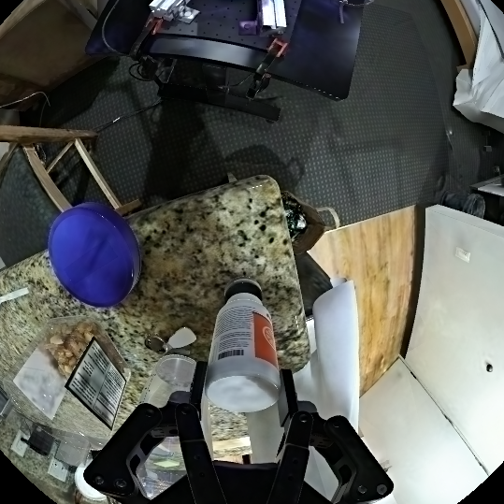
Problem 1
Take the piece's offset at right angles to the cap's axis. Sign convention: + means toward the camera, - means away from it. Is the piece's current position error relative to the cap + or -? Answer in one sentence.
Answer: The error is -.
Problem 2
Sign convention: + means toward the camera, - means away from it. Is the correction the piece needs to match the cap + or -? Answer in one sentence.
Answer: The correction is +.
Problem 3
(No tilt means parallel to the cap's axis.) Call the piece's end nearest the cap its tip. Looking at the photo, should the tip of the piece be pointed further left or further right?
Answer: It should be pointed further left.
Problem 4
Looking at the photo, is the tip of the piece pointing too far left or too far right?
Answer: It's pointing too far right.
